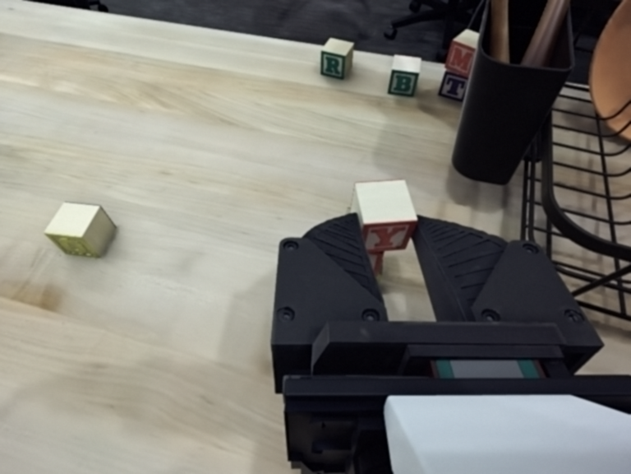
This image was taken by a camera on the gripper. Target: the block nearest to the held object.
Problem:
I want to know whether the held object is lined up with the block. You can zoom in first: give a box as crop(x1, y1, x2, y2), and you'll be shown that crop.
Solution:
crop(310, 190, 430, 310)
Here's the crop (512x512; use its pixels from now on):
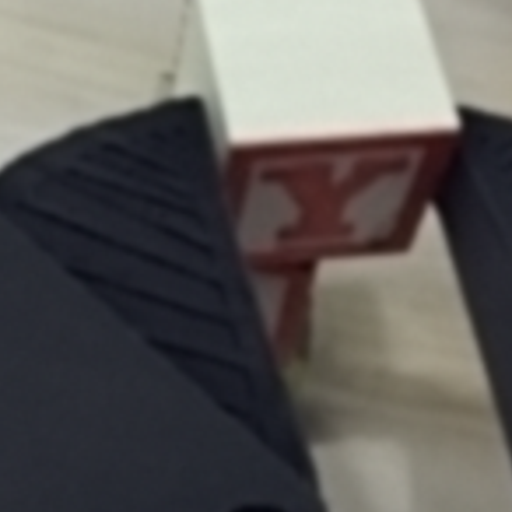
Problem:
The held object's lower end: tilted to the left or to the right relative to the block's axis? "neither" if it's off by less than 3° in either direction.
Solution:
neither
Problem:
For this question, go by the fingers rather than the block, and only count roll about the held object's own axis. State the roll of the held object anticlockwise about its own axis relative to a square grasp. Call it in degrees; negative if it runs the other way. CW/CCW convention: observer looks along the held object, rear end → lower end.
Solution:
5
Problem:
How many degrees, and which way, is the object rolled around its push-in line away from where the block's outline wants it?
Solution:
21° counterclockwise.
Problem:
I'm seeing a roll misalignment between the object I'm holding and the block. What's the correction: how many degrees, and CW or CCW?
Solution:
21° CW
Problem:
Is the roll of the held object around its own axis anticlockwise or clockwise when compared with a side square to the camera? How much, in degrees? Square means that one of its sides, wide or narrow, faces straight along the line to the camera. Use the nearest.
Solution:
24° anticlockwise
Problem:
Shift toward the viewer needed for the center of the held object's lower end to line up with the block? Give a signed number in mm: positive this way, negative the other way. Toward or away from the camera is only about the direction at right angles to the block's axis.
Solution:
-2.3
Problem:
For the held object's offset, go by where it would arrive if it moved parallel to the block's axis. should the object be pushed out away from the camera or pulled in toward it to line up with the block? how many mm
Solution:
pushed out away from the camera, 2.3 mm
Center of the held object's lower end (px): (285,173)
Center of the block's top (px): (235,167)
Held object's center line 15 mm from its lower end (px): (303,110)
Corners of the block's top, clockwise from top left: (159,70), (349,110), (317,273), (114,227)
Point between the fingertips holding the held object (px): (328,87)
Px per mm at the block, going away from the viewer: 5.4
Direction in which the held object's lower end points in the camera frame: [-0.02, 0.56, 0.83]
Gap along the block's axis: 4.2 mm
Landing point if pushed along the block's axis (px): (281,190)
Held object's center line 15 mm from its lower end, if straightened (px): (301,109)
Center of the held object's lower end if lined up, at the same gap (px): (238,150)
